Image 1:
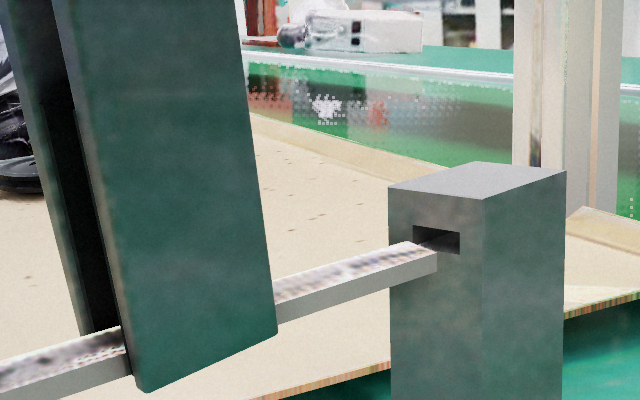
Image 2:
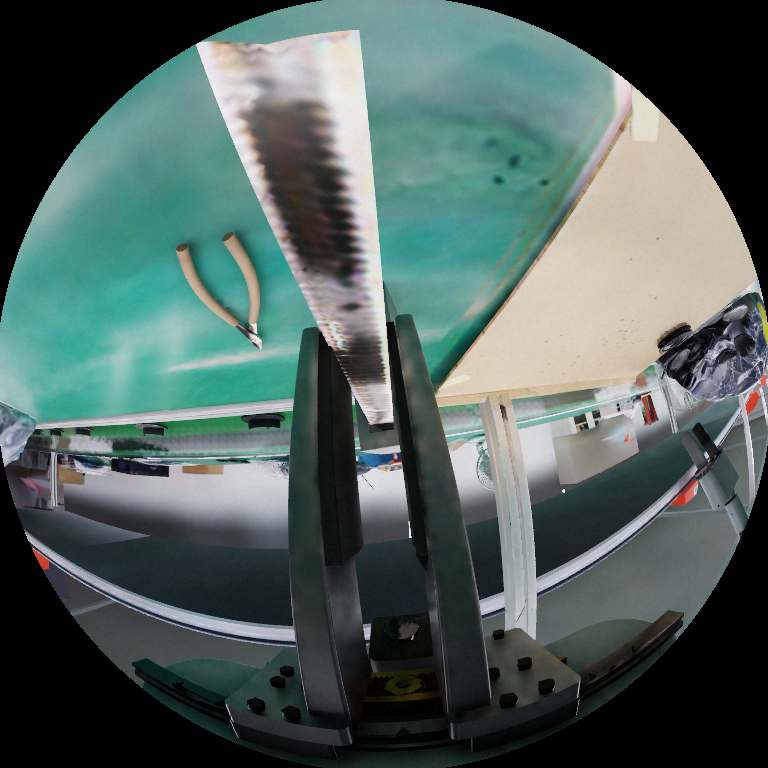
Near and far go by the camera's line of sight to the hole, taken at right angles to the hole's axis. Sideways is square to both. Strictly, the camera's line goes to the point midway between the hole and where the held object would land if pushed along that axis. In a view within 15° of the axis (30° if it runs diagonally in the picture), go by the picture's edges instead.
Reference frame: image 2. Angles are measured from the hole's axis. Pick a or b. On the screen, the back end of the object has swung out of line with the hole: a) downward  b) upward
b

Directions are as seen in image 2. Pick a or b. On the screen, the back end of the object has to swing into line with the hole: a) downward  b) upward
a

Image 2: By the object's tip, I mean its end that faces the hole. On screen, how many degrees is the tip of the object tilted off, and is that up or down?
10°, down

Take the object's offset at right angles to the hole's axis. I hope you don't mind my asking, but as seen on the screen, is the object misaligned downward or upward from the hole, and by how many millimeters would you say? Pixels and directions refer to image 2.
Upward, 3.6 mm

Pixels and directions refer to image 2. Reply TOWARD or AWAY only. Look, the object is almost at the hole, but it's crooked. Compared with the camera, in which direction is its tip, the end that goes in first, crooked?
AWAY

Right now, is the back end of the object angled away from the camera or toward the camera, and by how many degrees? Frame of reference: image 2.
Toward the camera, 8 degrees
